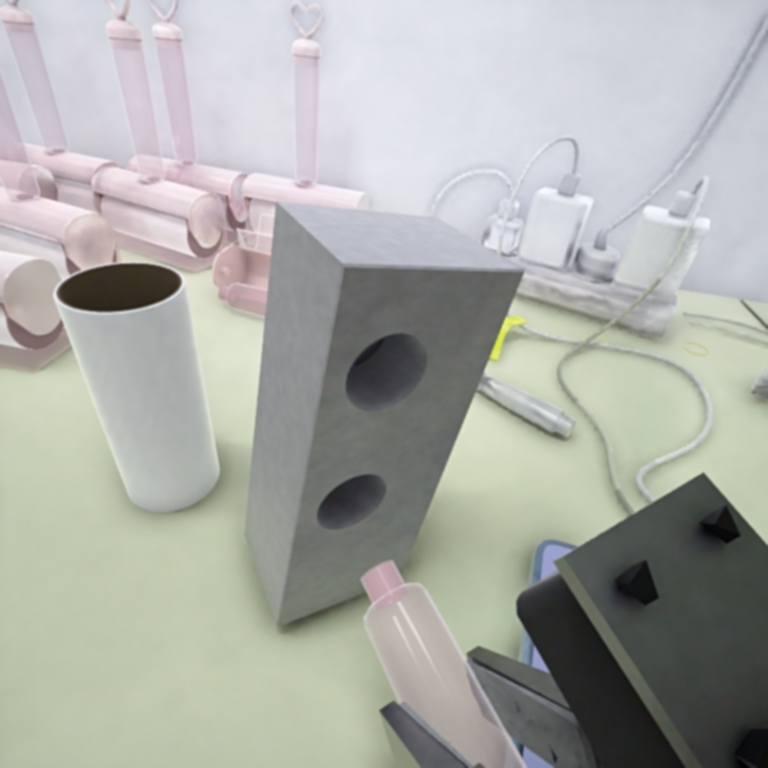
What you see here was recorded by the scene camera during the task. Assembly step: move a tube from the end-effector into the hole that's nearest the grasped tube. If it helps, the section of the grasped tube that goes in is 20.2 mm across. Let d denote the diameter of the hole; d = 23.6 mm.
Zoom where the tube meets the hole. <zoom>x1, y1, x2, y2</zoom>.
<zoom>200, 368, 600, 768</zoom>
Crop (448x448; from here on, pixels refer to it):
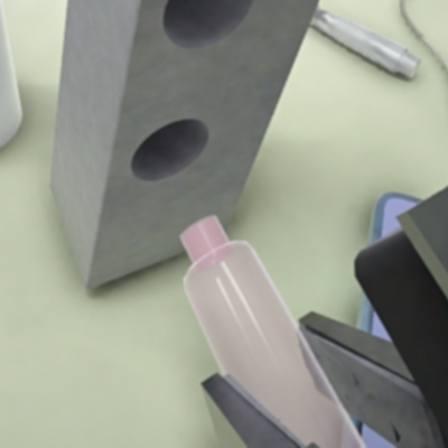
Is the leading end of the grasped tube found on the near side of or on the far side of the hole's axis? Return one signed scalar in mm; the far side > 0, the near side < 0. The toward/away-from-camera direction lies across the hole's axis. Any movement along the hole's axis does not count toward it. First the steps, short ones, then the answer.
Leading end at (198, 226), hole at (171, 150)
Gap along the axis ≈ 17.3 mm
Pushed straight in, it lands at (170, 176)
Its miss has a component of 21.3 px to the far side
Scale that way ≈ 1.89 px/mm
Offset = 21.3 / 1.89 = 11.3 mm
Answer: 11.3
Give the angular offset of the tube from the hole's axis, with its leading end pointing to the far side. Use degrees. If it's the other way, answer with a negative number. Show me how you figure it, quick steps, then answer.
If it were straight, the tube would be seen about 65° from end-on
It's seen about 77° from end-on
Its tail end leans 77 - 65 = 12° to the far side, so its leading end points to the near side
Answer: -12
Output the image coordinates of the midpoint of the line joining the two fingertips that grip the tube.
(272, 380)
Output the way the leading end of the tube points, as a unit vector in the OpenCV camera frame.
[-0.47, -0.71, 0.52]
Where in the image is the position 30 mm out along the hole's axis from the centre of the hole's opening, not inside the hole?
(226, 244)
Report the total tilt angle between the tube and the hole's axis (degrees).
12°
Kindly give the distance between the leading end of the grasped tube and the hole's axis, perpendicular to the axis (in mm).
11.9 mm
